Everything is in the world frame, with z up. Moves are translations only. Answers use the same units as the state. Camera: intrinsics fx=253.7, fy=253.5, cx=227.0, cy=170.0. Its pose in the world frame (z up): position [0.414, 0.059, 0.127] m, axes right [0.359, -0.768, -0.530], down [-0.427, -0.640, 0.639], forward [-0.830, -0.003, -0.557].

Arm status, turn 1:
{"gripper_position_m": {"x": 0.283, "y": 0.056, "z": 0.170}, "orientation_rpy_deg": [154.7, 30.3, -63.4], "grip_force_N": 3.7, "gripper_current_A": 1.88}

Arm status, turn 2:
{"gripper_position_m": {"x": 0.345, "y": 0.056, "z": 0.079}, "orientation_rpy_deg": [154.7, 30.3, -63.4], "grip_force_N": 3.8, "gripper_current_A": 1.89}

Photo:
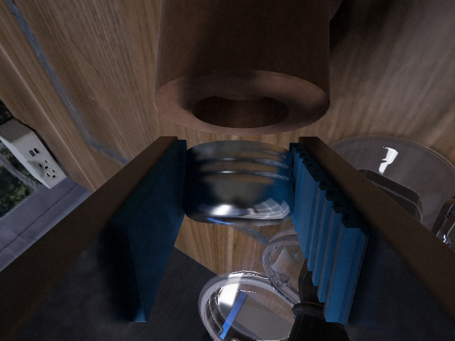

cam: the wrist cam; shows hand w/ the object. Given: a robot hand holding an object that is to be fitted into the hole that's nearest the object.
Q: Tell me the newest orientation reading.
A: [154.7, 30.3, -63.4]

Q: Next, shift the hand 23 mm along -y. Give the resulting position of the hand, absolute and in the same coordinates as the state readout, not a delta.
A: {"x": 0.345, "y": 0.033, "z": 0.079}

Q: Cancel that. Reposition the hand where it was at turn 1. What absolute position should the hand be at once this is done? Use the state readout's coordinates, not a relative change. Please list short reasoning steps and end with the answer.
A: Now at {"x": 0.345, "y": 0.056, "z": 0.079}
Move by {"x": -0.062, "y": 0.000, "z": 0.091}
x: 0.345 - 0.062 = 0.283
y: 0.056 + 0.000 = 0.056
z: 0.079 + 0.091 = 0.170
Answer: {"x": 0.283, "y": 0.056, "z": 0.170}

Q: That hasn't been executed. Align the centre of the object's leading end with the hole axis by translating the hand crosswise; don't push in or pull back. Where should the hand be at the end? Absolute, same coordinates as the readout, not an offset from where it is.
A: {"x": 0.337, "y": 0.055, "z": 0.074}
